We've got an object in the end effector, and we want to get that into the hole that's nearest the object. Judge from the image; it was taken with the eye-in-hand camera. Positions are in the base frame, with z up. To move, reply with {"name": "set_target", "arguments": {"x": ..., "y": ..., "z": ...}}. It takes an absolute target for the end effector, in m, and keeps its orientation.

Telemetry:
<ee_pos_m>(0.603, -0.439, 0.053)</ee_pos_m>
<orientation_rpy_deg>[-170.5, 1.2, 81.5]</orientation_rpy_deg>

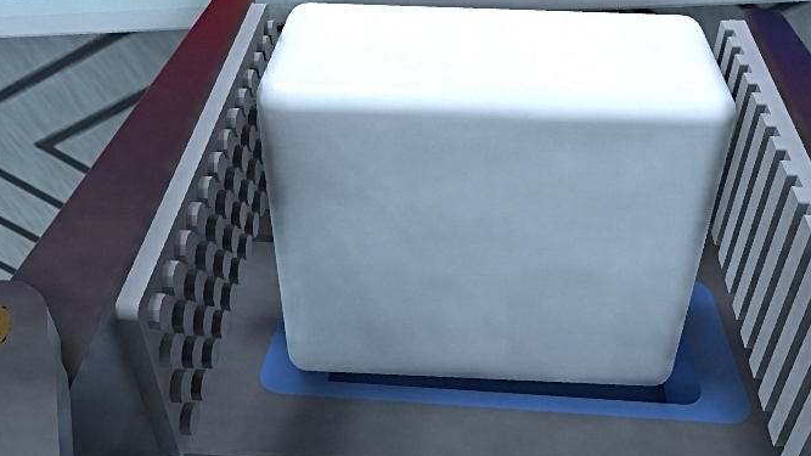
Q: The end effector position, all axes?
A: (0.603, -0.439, 0.053)
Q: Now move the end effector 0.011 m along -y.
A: {"name": "set_target", "arguments": {"x": 0.603, "y": -0.450, "z": 0.053}}
